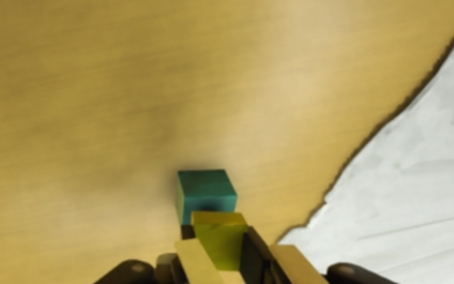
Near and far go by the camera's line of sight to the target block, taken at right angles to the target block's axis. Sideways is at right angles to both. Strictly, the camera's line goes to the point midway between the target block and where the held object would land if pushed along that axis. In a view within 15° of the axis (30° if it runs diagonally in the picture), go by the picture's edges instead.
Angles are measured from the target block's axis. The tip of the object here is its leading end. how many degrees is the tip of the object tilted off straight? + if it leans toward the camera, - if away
-17.0°
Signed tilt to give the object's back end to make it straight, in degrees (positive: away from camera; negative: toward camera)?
+17.0°
